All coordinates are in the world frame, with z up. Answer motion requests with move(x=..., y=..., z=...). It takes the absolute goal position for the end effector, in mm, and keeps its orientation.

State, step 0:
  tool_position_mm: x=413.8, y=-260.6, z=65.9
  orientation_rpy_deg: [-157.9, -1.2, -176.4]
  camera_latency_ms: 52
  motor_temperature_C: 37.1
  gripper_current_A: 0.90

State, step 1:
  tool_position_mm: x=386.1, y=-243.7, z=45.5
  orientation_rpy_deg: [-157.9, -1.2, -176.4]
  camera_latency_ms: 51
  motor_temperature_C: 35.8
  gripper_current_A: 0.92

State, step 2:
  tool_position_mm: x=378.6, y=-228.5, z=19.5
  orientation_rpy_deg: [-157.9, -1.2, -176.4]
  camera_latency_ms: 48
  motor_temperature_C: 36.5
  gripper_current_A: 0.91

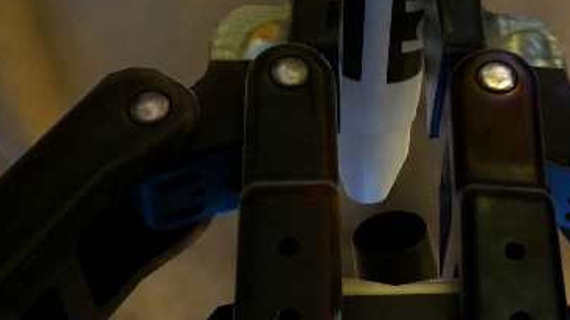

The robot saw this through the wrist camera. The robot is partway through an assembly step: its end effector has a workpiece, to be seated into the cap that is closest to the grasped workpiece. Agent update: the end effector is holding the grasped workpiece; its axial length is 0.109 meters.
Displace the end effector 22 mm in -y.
move(x=378.6, y=-250.5, z=19.5)
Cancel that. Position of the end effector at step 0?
x=413.8, y=-260.6, z=65.9
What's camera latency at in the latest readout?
48 ms
